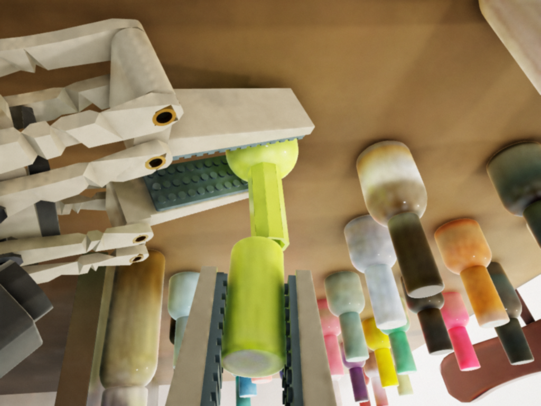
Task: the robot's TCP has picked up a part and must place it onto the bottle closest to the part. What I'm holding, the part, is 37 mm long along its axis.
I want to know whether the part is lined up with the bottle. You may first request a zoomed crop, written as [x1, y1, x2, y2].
[100, 166, 340, 406]
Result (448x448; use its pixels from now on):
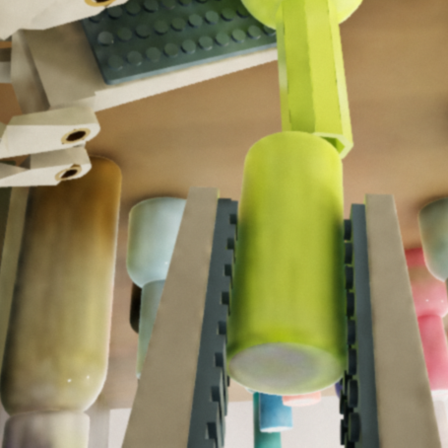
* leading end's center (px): (293, 161)
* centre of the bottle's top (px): (318, 149)
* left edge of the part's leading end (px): (245, 163)
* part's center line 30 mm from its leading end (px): (286, 323)
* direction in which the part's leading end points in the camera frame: [0.01, -0.67, 0.74]
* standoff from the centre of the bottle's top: 5.8 mm
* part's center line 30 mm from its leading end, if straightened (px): (307, 341)
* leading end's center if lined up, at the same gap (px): (321, 177)
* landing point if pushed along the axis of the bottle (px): (291, 132)
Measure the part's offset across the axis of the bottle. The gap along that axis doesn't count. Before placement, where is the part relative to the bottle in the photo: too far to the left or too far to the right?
It's too far to the left.
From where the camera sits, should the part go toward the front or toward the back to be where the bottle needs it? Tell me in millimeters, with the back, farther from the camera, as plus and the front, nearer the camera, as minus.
+7.0 mm
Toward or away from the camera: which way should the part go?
Away from the camera
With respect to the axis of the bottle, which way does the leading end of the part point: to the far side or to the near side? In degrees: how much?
far side, 13°
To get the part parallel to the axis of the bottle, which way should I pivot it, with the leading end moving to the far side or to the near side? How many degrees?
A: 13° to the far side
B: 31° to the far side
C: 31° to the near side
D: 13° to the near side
D
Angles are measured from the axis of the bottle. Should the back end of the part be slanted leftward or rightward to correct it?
It should be slanted rightward.
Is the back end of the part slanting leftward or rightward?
It slants leftward.
